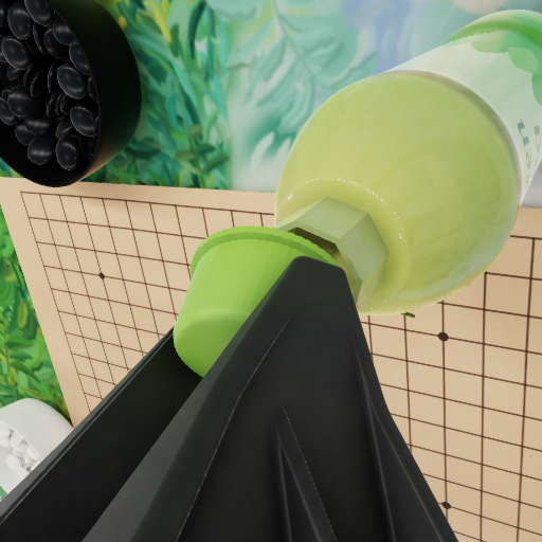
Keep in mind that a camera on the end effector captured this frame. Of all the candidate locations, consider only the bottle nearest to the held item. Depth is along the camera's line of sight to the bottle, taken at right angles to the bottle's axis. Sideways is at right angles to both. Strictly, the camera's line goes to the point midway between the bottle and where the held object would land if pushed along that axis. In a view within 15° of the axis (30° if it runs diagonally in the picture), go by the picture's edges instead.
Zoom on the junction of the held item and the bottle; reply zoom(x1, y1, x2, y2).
zoom(150, 140, 430, 420)
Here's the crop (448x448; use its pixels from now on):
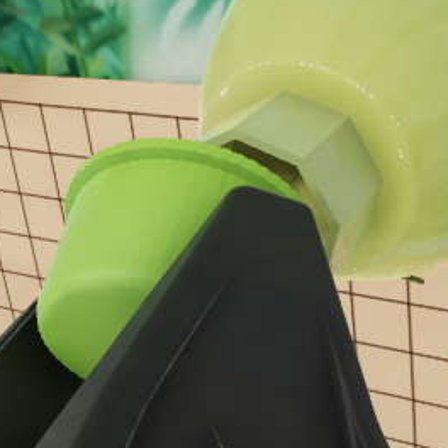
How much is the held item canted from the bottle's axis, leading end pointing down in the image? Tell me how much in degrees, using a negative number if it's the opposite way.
-27
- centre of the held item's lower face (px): (191, 226)
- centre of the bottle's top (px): (249, 220)
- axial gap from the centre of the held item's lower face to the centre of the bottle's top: 9.9 mm
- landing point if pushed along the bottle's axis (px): (228, 194)
